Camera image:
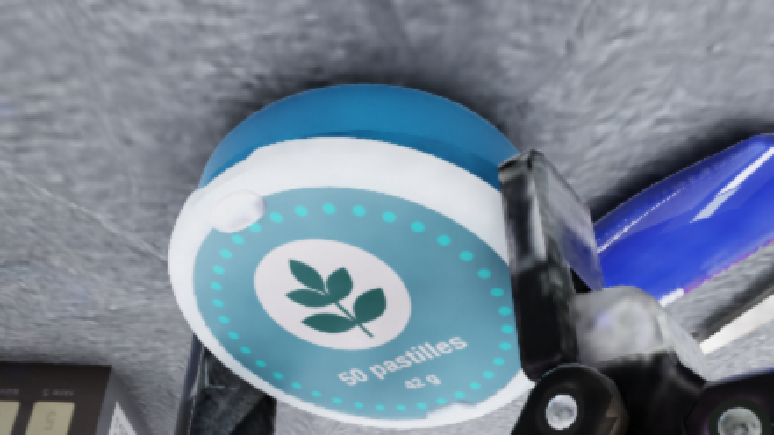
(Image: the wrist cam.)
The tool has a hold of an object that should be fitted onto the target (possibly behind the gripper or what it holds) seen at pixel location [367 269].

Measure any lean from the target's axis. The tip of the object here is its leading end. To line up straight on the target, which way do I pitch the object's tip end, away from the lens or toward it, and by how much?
Toward the lens, 7°
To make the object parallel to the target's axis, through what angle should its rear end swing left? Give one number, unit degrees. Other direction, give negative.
-10
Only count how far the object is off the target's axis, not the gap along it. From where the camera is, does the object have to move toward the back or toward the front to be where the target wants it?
back
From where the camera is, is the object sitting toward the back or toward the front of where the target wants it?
front
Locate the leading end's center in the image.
(363, 304)
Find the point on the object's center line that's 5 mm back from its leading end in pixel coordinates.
(359, 323)
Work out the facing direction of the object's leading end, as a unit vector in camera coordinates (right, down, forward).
[0.17, -0.72, 0.67]
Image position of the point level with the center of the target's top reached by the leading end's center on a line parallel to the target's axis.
(365, 251)
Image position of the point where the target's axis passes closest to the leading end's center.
(366, 321)
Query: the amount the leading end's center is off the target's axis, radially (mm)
6 mm
